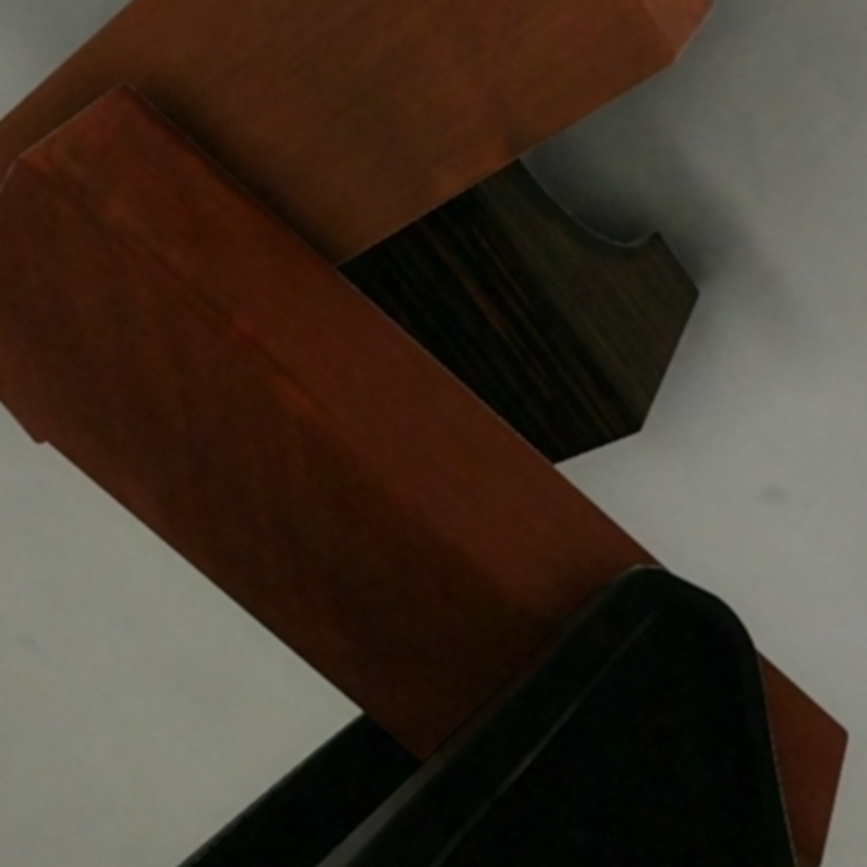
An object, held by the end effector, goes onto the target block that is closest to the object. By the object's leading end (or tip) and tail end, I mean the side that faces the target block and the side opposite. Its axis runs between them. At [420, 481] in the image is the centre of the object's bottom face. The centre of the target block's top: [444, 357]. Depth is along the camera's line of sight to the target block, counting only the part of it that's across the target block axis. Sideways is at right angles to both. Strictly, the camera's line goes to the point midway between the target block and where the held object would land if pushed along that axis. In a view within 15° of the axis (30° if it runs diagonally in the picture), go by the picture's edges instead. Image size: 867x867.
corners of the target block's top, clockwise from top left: [255, 284], [454, 166], [646, 436], [435, 516]
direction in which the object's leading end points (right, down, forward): [0.40, -0.55, 0.73]
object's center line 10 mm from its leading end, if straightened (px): [377, 549]
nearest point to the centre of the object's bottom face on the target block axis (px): [384, 442]
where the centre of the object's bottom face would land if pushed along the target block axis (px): [476, 392]
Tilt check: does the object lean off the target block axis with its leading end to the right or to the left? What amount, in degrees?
0 deg
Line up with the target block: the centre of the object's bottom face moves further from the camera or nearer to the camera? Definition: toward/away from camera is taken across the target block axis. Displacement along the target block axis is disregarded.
nearer
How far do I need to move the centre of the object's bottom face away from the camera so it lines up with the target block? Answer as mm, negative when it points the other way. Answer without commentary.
-2
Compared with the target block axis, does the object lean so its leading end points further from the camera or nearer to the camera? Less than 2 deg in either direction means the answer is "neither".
nearer
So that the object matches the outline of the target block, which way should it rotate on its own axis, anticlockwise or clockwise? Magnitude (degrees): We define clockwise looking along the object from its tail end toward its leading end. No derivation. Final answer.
clockwise, 13 deg
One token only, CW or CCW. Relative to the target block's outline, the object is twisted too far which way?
CCW
